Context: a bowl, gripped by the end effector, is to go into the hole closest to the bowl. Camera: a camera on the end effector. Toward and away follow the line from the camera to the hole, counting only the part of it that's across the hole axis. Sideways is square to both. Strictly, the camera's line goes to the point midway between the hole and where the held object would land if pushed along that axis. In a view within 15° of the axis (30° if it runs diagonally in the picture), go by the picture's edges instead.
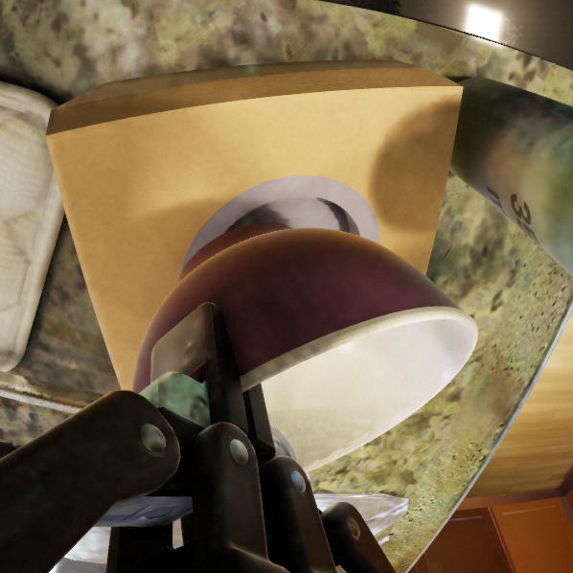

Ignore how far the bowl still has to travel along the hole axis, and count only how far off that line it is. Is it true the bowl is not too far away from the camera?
Yes
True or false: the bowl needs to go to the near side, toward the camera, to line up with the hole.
False
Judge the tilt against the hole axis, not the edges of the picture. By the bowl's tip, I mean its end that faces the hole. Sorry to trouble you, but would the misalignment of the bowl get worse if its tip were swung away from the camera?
No
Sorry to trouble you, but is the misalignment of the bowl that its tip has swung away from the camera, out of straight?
No
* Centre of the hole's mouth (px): (285, 272)
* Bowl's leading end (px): (244, 274)
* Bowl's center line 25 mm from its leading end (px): (270, 327)
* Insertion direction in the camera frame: [-0.28, -0.62, 0.73]
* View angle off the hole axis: 42.9°
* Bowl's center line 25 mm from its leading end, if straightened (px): (265, 318)
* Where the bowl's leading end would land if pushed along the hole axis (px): (237, 260)
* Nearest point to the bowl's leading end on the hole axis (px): (293, 285)
